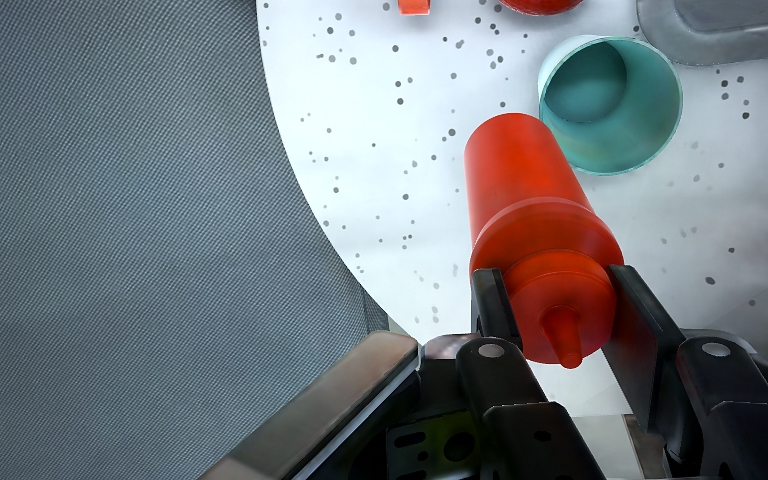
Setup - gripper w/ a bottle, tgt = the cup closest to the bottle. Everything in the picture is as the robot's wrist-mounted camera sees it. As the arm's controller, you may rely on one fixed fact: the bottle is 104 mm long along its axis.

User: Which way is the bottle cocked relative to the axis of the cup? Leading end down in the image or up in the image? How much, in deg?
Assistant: up, 10 degrees
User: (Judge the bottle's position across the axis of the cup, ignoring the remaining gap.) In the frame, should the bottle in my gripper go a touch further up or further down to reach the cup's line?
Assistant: up
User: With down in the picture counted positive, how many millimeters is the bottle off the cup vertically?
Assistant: 13.0 mm
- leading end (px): (509, 155)
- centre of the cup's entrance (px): (610, 108)
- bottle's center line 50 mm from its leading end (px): (532, 230)
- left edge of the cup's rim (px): (542, 107)
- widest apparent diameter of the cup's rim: 141 px
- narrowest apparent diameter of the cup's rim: 128 px
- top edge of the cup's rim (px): (618, 40)
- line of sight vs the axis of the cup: 15 degrees
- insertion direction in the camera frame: [0.12, -0.36, 0.93]
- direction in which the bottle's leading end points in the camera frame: [0.03, -0.52, 0.86]
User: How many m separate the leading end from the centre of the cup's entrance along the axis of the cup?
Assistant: Unclear when looking along the axis: about 0.0000 to 0.0260 m. A side view would help.
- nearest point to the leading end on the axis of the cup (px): (619, 118)
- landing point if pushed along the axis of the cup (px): (507, 143)
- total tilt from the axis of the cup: 11 degrees
